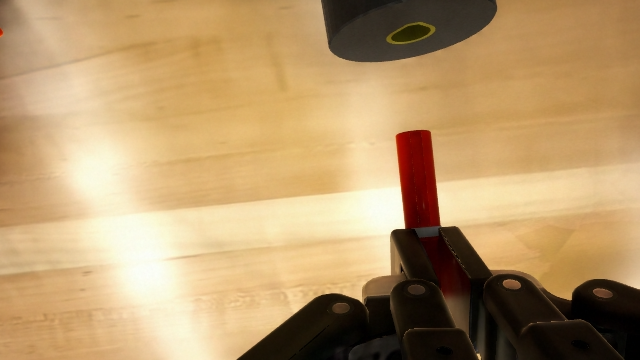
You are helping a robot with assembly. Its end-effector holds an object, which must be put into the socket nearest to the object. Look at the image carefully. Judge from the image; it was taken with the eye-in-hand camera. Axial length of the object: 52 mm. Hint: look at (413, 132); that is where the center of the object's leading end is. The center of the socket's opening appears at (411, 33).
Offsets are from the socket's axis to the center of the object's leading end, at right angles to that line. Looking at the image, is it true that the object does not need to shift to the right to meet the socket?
No

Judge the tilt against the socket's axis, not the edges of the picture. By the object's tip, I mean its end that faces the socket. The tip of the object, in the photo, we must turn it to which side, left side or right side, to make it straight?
left

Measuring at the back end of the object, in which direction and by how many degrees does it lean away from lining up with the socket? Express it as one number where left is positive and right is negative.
+4°
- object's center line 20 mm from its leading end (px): (419, 194)
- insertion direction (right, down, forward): [-0.16, -0.98, 0.09]
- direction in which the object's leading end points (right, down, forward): [-0.09, -0.99, 0.09]
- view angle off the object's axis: 81°

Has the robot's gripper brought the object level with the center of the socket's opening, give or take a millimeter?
no
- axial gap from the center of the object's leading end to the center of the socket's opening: 32 mm
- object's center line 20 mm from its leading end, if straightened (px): (424, 194)
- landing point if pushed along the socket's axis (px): (396, 37)
